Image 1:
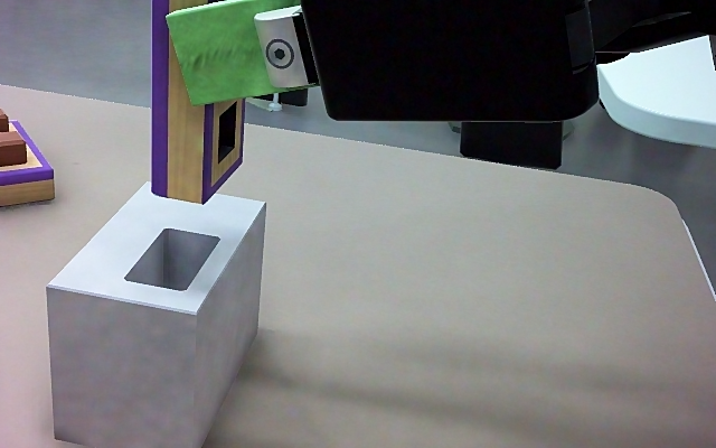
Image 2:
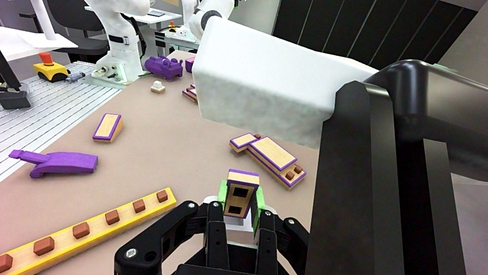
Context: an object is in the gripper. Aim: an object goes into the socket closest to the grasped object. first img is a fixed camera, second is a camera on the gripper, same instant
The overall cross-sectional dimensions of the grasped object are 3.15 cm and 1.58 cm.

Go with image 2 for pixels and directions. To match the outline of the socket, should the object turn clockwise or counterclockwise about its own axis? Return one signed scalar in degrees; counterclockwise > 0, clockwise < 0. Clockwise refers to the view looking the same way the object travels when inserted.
3
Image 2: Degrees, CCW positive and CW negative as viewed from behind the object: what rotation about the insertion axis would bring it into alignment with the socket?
3°
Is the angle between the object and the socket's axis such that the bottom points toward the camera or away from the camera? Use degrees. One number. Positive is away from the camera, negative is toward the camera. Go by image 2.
-1
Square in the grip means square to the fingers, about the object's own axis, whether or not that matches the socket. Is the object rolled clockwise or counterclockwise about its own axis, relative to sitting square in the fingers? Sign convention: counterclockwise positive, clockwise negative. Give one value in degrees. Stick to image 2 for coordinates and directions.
1
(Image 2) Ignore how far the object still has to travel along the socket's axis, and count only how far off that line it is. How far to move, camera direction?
7.0 mm away from the camera.
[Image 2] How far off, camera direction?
7.0 mm too close to the camera.
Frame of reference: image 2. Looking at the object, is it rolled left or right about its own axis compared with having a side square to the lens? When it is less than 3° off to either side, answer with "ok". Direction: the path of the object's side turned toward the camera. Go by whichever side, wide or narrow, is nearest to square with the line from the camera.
Right
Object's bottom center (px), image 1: (198, 179)
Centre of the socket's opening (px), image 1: (174, 257)
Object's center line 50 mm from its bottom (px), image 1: (203, 3)
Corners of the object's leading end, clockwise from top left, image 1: (149, 196), (193, 155), (243, 165), (205, 207)
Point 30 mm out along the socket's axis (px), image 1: (176, 165)
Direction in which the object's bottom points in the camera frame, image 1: [-0.10, 0.89, 0.44]
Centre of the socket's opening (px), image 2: (230, 217)
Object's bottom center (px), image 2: (233, 211)
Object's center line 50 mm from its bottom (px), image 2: (241, 184)
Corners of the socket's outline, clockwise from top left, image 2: (218, 209), (243, 212), (243, 226), (217, 223)
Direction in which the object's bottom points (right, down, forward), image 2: [-0.21, 0.79, 0.58]
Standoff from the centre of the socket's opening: 27.2 mm
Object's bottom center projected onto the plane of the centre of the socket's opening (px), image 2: (229, 222)
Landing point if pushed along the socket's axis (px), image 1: (196, 263)
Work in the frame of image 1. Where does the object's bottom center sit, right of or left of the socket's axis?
Right
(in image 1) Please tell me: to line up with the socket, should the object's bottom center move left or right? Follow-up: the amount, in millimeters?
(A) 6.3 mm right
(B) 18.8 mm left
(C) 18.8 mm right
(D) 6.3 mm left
D
